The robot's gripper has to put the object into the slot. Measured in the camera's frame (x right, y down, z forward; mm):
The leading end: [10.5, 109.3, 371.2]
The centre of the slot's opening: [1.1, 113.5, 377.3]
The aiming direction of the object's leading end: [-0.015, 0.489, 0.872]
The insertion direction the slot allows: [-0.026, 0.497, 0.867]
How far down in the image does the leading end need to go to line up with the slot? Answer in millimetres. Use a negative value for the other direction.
1

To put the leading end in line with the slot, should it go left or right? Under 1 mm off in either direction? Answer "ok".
left

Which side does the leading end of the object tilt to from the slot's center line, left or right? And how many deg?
right, 1 deg

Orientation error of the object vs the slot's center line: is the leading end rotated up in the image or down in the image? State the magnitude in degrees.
up, 1 deg
